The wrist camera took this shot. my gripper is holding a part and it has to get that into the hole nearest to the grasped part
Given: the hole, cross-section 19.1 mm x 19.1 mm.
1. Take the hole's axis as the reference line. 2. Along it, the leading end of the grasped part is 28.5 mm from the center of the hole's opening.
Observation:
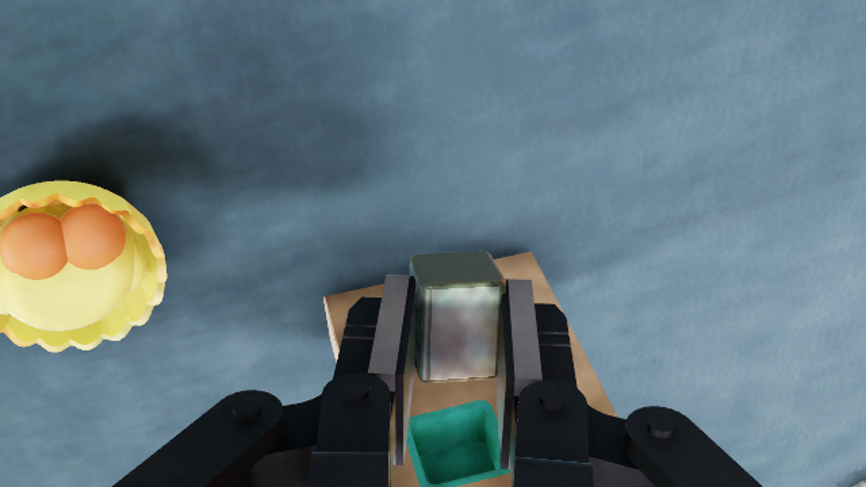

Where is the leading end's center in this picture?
(453, 362)

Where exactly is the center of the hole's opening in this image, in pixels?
(456, 444)

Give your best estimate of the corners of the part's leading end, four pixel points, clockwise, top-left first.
(407, 346), (484, 341), (503, 379), (420, 385)

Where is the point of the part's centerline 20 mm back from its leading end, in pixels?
(456, 279)

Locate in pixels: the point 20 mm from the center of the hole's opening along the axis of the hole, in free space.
(453, 389)

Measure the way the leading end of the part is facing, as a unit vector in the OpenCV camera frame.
[-0.02, 0.93, 0.36]

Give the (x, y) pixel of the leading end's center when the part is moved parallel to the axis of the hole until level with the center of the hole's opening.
(458, 443)

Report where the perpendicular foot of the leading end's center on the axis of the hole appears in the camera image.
(452, 364)

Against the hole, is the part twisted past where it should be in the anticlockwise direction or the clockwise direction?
clockwise

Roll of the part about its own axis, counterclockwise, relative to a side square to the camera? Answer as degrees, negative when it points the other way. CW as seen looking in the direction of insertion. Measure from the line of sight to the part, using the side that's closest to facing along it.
12

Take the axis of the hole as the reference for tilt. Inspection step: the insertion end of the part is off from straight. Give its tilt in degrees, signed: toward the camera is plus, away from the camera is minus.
20°

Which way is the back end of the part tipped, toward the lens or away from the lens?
Away from the lens

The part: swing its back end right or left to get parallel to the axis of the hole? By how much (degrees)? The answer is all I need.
left, 4 deg

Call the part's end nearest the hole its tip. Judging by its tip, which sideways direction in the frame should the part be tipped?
Right

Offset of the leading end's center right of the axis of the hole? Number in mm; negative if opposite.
0

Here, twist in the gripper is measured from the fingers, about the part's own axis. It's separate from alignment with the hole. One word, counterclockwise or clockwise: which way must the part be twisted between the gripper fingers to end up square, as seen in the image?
clockwise

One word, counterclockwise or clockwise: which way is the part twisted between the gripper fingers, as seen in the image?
counterclockwise

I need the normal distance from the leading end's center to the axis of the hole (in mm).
1 mm
